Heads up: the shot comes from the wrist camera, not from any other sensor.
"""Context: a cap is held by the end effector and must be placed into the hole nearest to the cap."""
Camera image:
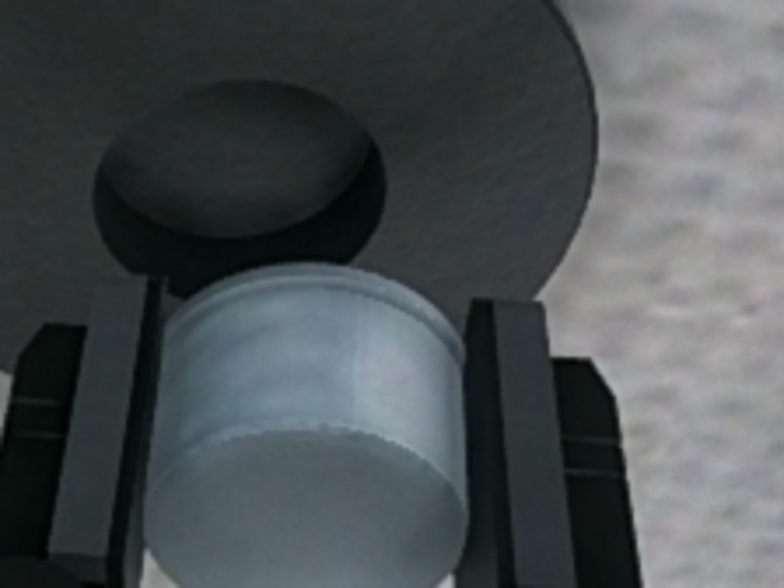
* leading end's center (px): (308, 381)
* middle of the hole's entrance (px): (239, 200)
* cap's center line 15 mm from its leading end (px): (304, 488)
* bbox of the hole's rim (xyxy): [91, 79, 386, 306]
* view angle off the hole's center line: 41 degrees
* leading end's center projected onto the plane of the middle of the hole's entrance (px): (287, 196)
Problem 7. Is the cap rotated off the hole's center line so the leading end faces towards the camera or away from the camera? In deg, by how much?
2 degrees away
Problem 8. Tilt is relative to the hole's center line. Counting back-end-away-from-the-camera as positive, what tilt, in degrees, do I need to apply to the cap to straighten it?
2 degrees
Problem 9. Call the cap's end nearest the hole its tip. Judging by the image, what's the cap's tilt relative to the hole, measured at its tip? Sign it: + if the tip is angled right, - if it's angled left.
6°
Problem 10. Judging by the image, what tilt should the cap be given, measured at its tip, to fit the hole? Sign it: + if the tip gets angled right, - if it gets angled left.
-6°
